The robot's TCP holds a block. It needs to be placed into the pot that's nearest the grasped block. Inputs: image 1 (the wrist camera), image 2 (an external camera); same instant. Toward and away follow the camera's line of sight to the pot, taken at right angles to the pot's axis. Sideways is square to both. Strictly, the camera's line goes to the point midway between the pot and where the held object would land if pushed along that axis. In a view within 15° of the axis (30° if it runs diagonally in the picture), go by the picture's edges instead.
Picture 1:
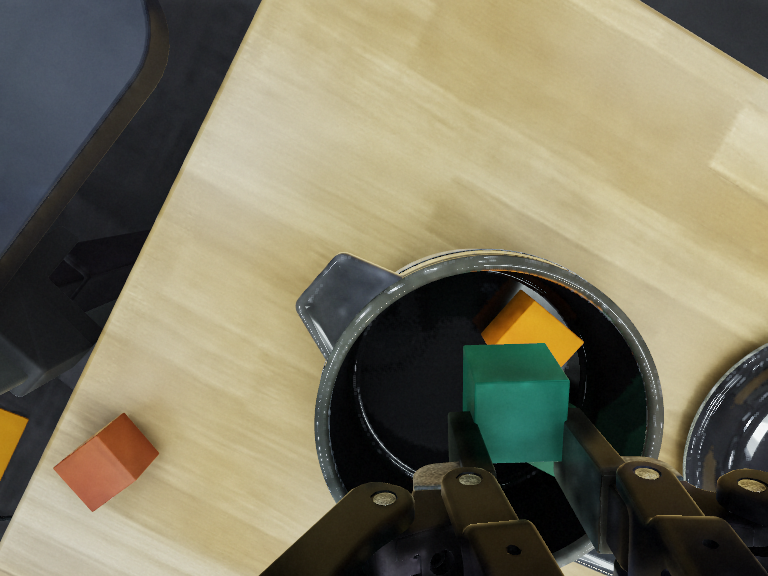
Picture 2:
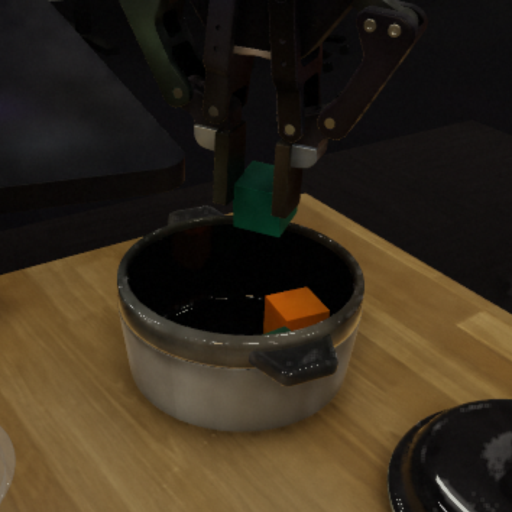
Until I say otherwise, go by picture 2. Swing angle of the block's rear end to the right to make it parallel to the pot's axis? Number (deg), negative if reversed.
3

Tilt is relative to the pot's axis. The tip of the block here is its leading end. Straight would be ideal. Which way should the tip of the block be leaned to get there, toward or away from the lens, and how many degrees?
Toward the lens, 8°

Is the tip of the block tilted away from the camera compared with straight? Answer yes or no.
yes

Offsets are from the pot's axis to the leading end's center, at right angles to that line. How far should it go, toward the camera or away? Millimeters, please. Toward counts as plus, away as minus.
+22.1 mm

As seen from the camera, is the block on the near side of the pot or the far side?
far
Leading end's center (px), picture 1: (503, 380)
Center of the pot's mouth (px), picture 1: (489, 430)
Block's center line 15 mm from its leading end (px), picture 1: (512, 404)
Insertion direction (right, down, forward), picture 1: [0.02, -0.17, 0.98]
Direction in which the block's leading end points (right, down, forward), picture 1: [0.01, -0.31, 0.95]
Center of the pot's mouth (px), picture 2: (242, 268)
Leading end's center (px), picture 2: (265, 219)
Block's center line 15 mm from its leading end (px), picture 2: (265, 194)
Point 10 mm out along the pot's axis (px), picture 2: (243, 251)
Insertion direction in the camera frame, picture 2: [-0.06, 0.85, 0.53]
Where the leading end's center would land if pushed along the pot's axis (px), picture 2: (264, 248)
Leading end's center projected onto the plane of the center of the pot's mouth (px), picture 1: (493, 363)

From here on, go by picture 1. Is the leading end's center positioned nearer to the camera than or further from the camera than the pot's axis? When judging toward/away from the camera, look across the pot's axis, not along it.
Nearer
